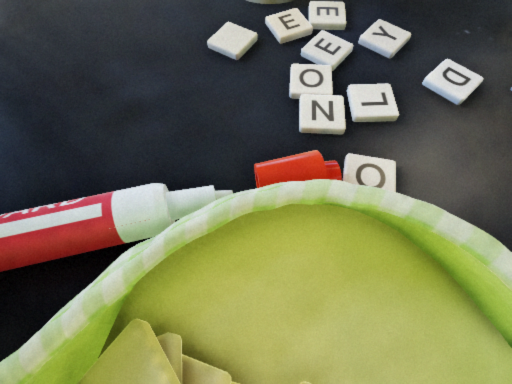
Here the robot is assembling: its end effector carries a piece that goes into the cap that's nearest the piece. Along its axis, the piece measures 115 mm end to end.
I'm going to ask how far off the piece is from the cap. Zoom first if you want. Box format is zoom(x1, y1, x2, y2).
zoom(160, 120, 320, 280)
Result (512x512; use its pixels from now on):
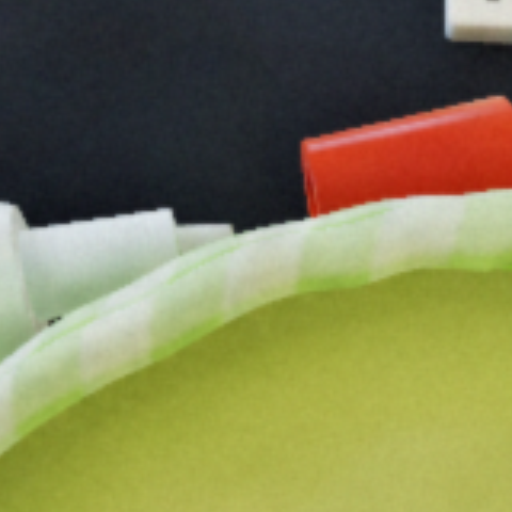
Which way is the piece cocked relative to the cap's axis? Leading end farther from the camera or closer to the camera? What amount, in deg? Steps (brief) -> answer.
Leading end at x=233, y=232
20 mm back along its center line: x=51, y=272
If it were straight, that would be at x=51, y=264
The difference has a component of 2.7 px closer to the camera
At about 1.87 px/mm, that's 2.7 / 1.87 = 1.4 mm
Its rear end leans asin(1.4 / 20) = 4° that way, so its leading end points farther from the camera
So: Farther, 4°
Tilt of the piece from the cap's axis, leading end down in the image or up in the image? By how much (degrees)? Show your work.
Leading end at x=233, y=232
20 mm back along its center line: x=51, y=272
If it were straight, that would be at x=51, y=264
The difference has a component of 8.0 px down in the image
At about 9.24 px/mm, that's 8.0 / 9.24 = 0.9 mm
Its rear end leans asin(0.9 / 20) = 3° that way, so its leading end points up in the image
So: Up, 3°
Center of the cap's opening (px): x=314, y=213
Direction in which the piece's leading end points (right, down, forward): [0.97, -0.21, 0.13]
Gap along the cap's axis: 9.0 mm
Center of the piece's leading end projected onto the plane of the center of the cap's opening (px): x=313, y=218
